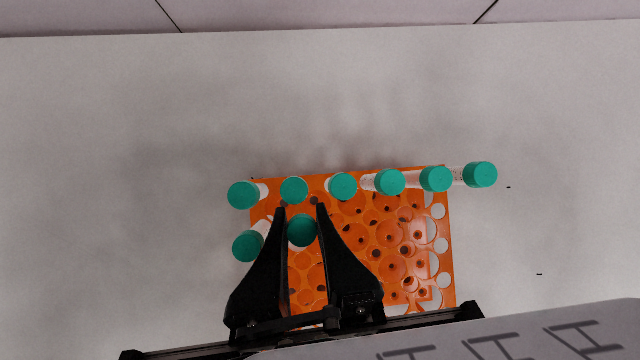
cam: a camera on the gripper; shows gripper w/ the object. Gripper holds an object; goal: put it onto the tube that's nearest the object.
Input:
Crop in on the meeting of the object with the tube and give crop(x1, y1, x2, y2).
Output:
crop(240, 200, 340, 300)
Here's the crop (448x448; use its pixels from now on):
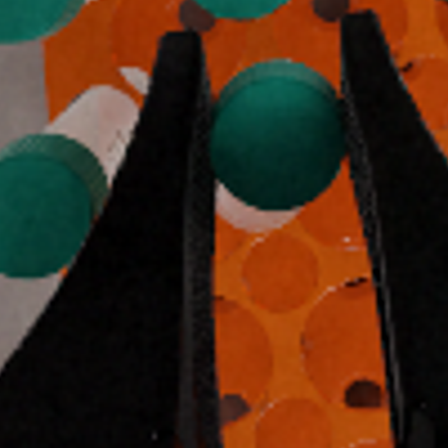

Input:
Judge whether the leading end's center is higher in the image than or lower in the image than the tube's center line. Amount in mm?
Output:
8.7 mm higher

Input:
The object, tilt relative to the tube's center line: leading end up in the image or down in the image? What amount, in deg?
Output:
1° up
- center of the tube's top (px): (258, 179)
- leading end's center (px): (278, 127)
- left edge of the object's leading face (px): (209, 128)
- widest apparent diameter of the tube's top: 105 px
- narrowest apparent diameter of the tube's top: 103 px
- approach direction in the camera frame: [-0.07, 0.01, 1.00]
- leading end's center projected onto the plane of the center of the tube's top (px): (278, 123)
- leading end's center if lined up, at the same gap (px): (258, 183)
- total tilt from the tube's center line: 1°
